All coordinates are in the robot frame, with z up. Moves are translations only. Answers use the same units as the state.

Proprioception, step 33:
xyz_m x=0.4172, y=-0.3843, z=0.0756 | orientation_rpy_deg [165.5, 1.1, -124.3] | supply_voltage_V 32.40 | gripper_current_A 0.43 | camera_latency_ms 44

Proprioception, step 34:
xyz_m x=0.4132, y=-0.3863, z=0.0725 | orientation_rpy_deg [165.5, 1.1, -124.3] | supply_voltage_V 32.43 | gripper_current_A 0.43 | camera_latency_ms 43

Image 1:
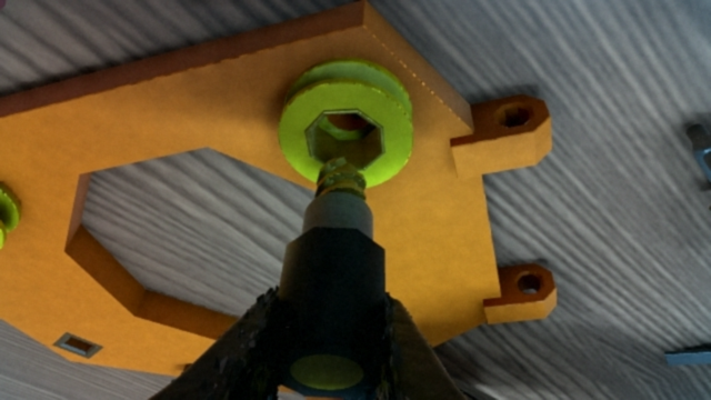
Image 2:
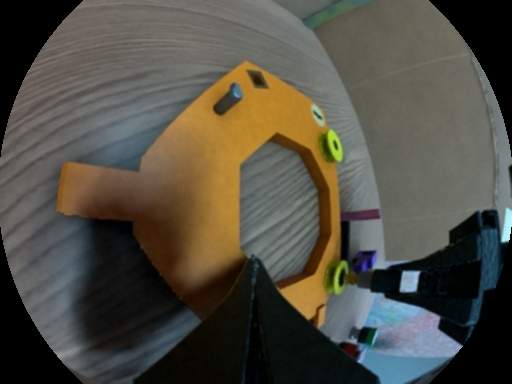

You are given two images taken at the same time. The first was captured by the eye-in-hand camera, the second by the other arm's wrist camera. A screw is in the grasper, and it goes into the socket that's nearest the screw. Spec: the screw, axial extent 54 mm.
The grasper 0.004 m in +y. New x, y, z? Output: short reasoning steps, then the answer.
Now at x=0.4132, y=-0.3863, z=0.0725
Move by x=0.0000, y=0.0040, z=0.0000
x: 0.4132 + 0.0000 = 0.4132
y: -0.3863 + 0.0040 = -0.3823
z: 0.0725 + 0.0000 = 0.0725
So: x=0.4132, y=-0.3823, z=0.0725
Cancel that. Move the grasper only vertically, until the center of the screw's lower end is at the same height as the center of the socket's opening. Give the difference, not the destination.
x=0.0000, y=0.0000, z=-0.0046
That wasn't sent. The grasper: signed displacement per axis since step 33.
x=-0.0040, y=-0.0020, z=-0.0031
